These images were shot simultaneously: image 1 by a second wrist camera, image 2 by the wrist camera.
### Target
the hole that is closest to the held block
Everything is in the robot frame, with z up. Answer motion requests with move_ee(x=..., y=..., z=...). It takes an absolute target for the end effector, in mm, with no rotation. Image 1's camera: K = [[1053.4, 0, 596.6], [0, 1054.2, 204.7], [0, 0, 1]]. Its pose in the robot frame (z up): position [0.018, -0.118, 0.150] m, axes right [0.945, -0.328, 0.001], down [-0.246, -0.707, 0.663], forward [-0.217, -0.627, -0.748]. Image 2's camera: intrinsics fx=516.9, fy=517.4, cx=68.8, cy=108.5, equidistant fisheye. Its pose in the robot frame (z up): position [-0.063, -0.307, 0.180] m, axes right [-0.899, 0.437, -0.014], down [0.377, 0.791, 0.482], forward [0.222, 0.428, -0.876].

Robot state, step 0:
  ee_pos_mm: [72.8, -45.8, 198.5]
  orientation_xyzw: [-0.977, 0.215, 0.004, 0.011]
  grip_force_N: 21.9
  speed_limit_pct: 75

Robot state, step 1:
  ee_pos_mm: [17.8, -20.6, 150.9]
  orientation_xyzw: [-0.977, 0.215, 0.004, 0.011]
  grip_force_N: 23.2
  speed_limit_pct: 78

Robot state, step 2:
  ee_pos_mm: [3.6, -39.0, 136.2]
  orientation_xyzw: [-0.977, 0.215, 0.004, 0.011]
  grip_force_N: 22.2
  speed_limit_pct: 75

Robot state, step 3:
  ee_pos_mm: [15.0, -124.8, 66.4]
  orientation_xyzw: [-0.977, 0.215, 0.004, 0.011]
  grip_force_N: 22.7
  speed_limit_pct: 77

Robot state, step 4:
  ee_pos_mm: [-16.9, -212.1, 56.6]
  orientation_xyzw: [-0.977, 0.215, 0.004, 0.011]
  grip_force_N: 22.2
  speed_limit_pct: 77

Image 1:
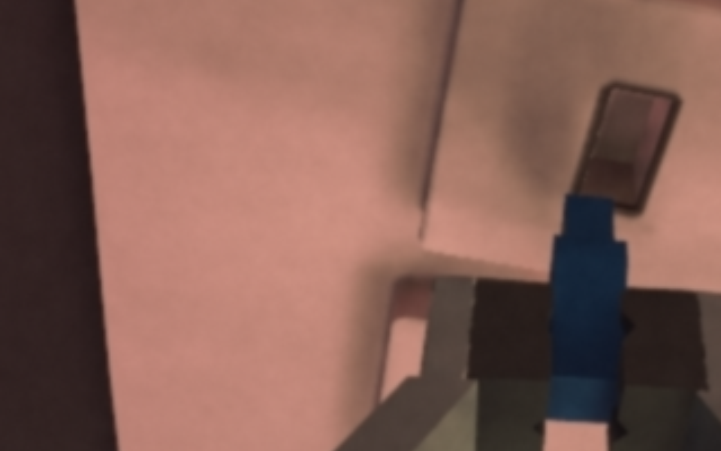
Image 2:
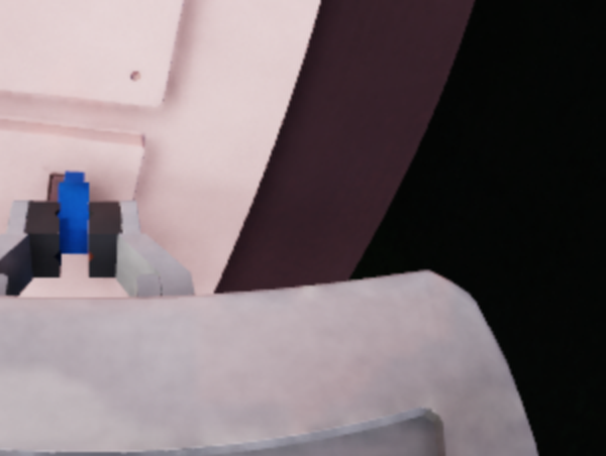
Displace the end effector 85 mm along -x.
move_ee(x=-101.9, y=-212.1, z=56.6)
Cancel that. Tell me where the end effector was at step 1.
[17.8, -20.6, 150.9]
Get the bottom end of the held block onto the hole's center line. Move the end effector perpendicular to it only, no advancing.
move_ee(x=-8.7, y=-205.8, z=56.6)
